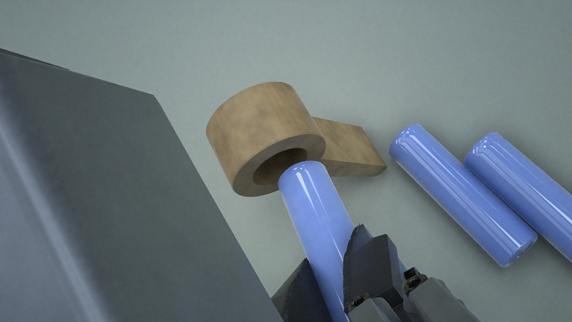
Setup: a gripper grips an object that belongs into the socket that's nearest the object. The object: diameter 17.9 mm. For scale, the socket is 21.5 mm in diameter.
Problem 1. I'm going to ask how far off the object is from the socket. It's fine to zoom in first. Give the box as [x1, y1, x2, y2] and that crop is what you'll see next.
[200, 90, 410, 300]
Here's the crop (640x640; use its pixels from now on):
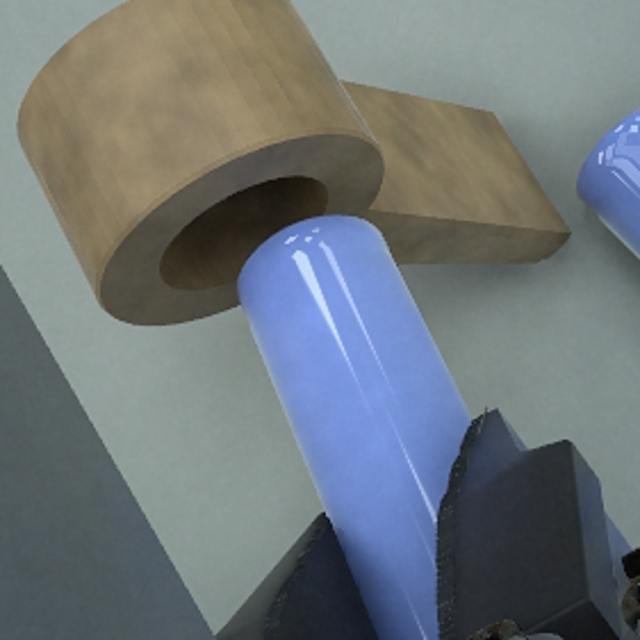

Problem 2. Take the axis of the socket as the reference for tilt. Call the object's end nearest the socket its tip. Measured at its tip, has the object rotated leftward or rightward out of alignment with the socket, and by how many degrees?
Rightward, 4°

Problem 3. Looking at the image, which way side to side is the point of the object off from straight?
Right

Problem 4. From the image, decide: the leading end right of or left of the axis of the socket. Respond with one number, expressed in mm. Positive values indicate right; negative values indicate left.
4.8

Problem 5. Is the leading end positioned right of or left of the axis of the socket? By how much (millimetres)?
Right, 4.8 mm

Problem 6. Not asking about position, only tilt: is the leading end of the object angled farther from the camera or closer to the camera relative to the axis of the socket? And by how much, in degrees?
Farther, 14°

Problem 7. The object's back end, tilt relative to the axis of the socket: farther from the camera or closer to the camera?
Closer

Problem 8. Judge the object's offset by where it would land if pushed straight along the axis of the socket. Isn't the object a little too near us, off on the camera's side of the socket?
No

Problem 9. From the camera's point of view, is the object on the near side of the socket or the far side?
The far side.

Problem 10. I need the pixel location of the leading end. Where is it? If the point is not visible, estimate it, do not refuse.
(308, 263)

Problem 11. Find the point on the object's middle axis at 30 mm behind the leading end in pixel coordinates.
(403, 475)

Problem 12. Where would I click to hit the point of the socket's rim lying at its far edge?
(264, 267)

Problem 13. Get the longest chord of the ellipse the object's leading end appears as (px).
156 px

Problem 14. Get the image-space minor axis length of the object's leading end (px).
93 px

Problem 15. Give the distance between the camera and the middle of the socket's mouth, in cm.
19.8 cm

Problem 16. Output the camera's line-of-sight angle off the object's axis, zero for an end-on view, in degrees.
53°

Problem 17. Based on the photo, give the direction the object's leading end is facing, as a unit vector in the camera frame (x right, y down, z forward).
[-0.31, -0.72, 0.62]

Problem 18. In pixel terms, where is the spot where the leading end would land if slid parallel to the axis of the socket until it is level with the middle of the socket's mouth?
(286, 224)
